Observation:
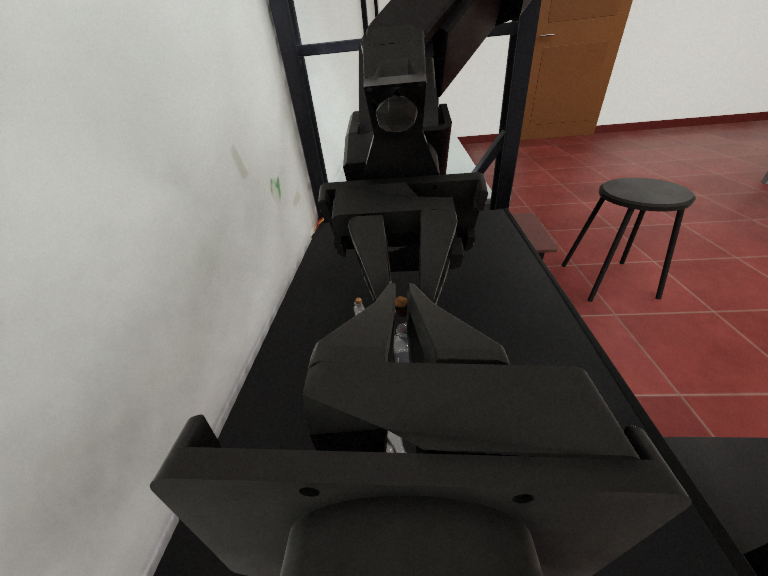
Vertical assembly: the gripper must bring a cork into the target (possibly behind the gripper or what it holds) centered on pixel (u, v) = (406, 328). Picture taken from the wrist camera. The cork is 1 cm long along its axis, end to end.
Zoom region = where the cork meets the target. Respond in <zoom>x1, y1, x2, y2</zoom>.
<zoom>350, 270, 450, 370</zoom>
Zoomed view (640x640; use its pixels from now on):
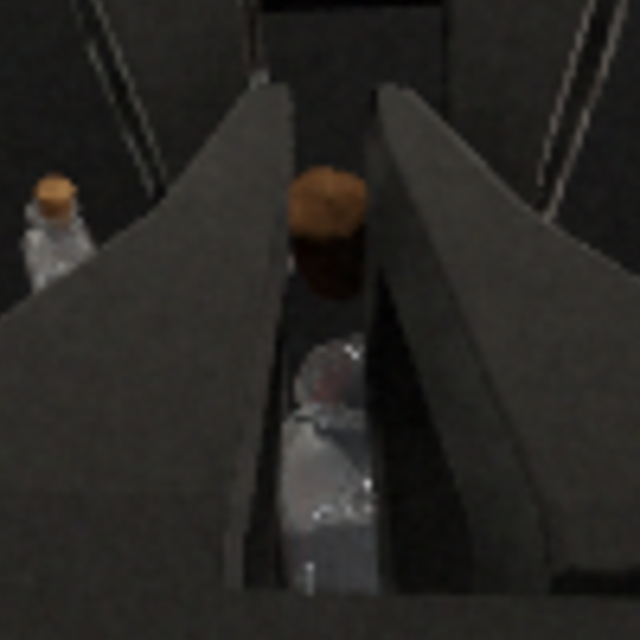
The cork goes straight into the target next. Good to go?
No. Tilt the cork's tail end 5.4 deg to the right and 8.6 deg away from the viewer, pivoting on its lower end. Shift the cork 1.0 mm to the right and 5.3 mm toward the viewer. Then guide it straight in.
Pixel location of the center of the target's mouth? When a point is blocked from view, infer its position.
[358, 377]
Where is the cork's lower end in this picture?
[339, 280]
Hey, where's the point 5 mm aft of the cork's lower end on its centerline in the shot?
[331, 241]
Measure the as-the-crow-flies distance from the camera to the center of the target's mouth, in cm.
16.4 cm
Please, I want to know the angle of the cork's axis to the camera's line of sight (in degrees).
39.8 deg
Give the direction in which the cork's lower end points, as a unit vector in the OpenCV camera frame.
[0.18, 0.69, 0.70]
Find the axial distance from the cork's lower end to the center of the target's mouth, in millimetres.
5.9 mm
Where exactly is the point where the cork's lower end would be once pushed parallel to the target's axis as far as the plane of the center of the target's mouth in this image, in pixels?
[343, 333]
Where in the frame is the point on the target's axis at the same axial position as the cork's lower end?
[355, 324]
